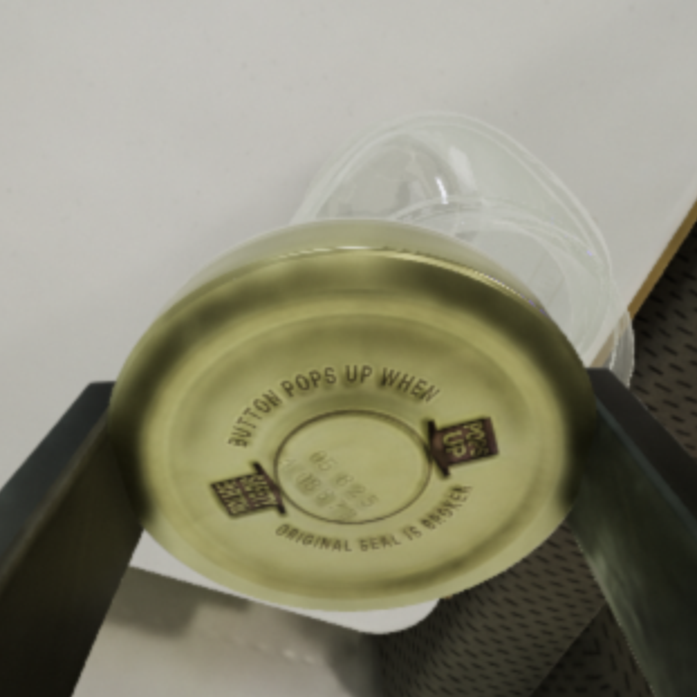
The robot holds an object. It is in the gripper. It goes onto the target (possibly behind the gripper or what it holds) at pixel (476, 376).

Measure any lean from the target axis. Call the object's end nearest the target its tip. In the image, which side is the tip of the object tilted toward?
Right

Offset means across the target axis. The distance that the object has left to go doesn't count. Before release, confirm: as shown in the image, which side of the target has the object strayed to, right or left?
Left

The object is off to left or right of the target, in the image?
Left

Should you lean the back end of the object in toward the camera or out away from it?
toward

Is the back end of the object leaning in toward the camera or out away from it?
away

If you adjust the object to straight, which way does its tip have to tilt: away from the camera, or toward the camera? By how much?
Away from the camera, 7 degrees
